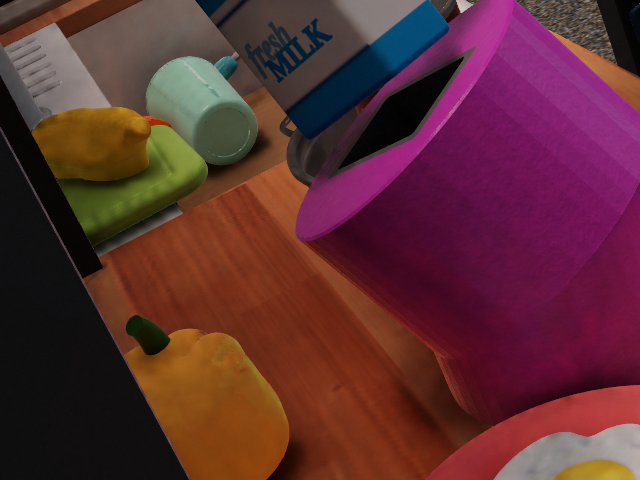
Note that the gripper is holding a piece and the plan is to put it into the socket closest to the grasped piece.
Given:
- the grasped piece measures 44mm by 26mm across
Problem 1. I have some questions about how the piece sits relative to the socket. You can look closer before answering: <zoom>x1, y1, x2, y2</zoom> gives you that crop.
<zoom>220, 0, 510, 290</zoom>
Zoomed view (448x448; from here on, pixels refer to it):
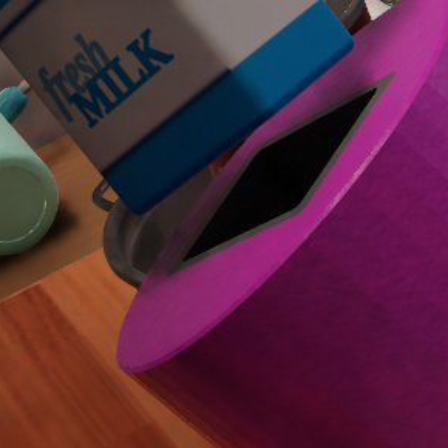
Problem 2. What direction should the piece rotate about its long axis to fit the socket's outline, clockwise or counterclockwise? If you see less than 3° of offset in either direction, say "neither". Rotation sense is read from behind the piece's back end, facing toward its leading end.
clockwise
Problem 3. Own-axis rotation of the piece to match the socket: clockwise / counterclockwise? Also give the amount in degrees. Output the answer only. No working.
13° clockwise
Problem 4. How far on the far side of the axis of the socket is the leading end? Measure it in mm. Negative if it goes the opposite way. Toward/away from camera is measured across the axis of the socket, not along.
1.6
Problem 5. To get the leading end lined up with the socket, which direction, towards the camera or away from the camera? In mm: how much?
1.6 mm towards
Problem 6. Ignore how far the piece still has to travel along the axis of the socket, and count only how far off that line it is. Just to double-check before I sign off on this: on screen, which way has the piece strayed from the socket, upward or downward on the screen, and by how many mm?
Upward, 2.0 mm
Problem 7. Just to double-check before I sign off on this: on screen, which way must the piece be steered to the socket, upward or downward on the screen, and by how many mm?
Downward, 2.0 mm
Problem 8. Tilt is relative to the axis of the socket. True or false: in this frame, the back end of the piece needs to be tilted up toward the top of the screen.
False
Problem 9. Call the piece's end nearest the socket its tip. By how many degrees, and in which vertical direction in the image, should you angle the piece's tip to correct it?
10° up
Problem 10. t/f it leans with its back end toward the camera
false
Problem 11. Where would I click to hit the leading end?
x=245, y=135
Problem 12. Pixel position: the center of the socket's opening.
x=276, y=177
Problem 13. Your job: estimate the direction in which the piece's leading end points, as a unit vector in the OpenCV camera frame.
[0.62, 0.78, 0.07]
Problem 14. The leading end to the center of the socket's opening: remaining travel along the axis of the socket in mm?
8.5 mm
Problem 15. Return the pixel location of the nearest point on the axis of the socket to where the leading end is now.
x=239, y=145
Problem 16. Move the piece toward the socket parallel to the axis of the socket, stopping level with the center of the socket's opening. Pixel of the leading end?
x=282, y=167
